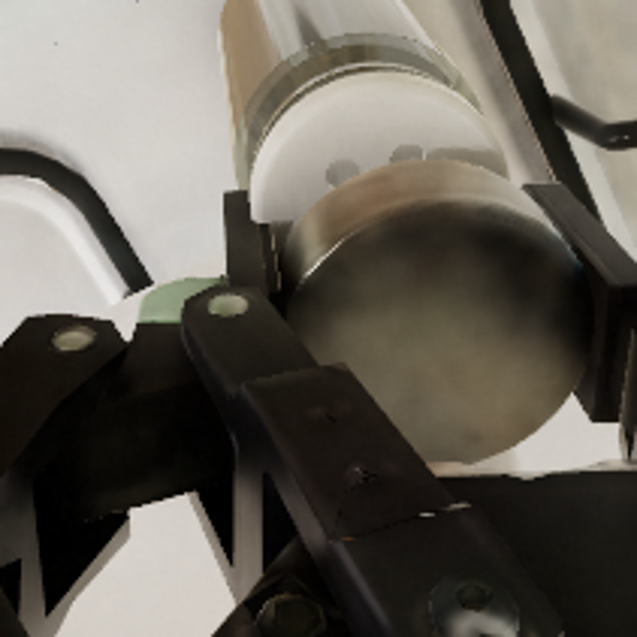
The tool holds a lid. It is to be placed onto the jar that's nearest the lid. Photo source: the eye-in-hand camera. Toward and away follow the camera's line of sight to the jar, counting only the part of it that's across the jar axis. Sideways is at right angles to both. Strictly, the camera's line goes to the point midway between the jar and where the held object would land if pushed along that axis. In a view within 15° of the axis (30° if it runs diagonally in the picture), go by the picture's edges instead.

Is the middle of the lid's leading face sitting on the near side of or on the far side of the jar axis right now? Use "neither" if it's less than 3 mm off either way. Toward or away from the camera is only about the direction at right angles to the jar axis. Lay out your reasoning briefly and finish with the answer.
Leading end at (415, 291), jar at (383, 207)
Gap along the axis ≈ 5.7 mm
Pushed straight on, it lands at (407, 272)
Its miss has a component of 69.4 px to the far side
Scale that way ≈ 5.8 px/mm
Offset = 69.4 / 5.8 = 12.0 mm
=> Far side
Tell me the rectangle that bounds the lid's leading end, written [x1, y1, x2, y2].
[270, 157, 561, 412]
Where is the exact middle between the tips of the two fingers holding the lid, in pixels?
(387, 234)
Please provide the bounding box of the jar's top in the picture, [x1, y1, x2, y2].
[252, 83, 511, 319]
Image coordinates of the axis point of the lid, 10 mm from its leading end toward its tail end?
(431, 328)
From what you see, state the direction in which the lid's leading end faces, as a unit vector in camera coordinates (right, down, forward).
[-0.05, -0.35, 0.94]
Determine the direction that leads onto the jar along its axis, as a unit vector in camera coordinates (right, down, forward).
[-0.04, -0.35, 0.94]
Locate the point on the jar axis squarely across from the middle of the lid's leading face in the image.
(390, 224)
